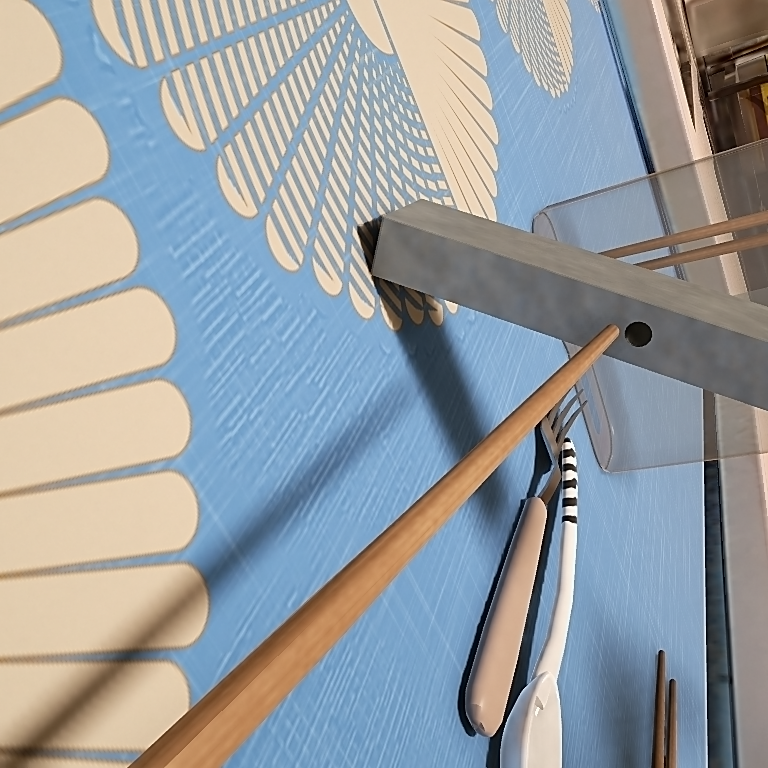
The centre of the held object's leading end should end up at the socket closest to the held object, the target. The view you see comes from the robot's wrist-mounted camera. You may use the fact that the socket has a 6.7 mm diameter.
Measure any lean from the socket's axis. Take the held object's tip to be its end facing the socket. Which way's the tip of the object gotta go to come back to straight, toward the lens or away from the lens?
Away
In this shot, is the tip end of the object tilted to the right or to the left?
It's tilted to the right.
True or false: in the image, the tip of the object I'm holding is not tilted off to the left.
True
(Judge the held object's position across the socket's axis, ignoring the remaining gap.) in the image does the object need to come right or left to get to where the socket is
right
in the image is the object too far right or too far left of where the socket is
too far left
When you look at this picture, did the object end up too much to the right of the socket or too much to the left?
left
